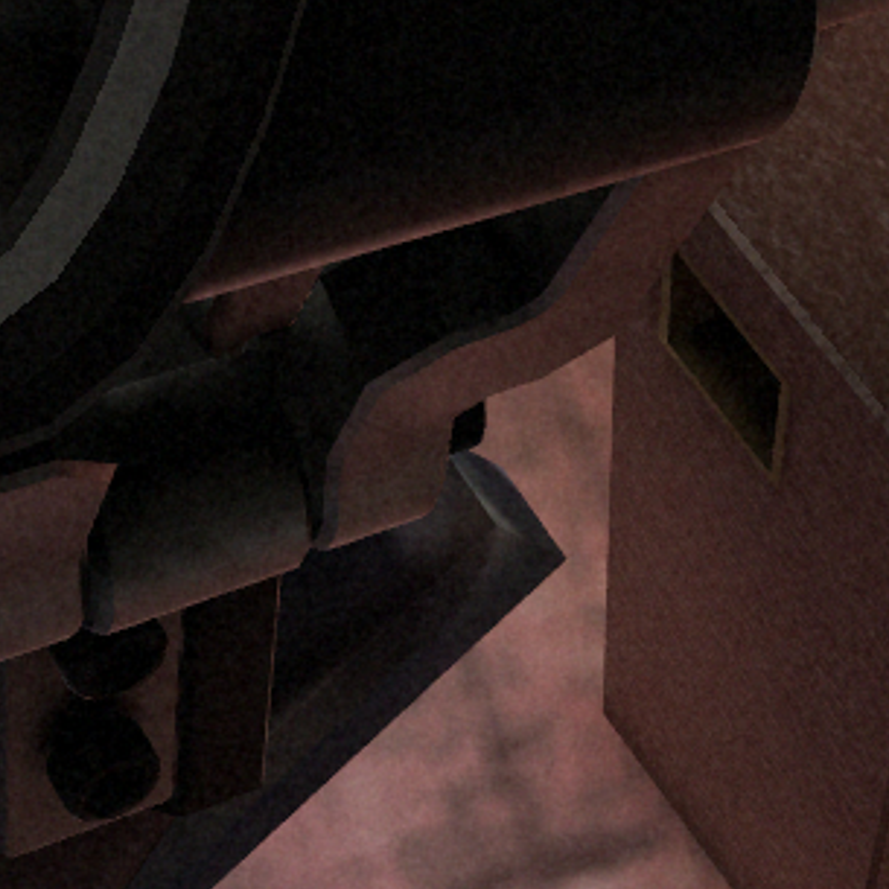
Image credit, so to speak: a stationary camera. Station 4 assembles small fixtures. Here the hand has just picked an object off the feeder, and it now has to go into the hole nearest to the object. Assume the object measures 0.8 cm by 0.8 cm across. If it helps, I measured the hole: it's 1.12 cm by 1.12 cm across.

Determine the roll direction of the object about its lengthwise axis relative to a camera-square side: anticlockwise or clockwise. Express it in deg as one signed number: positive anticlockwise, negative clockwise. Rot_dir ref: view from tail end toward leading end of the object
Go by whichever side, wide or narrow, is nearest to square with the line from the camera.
+33.4
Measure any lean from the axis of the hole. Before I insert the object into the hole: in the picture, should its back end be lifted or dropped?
Lifted
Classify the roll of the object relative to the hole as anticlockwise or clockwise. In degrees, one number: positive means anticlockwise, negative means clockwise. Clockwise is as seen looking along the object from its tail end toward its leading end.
+9.0
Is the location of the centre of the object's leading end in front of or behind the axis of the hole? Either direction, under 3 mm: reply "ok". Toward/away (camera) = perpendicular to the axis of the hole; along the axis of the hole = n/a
ok
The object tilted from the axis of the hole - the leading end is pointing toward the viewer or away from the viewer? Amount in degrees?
Toward, 28.7 degrees
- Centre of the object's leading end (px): (499, 494)
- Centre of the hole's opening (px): (722, 362)
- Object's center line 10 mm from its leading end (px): (380, 606)
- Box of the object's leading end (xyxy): [431, 429, 567, 559]
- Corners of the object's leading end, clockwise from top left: (431, 429), (503, 465), (567, 559), (496, 525)
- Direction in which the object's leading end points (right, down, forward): [0.72, -0.67, -0.16]
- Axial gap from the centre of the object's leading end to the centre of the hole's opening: 16.2 mm
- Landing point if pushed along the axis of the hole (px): (724, 364)
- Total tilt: 31.2 degrees
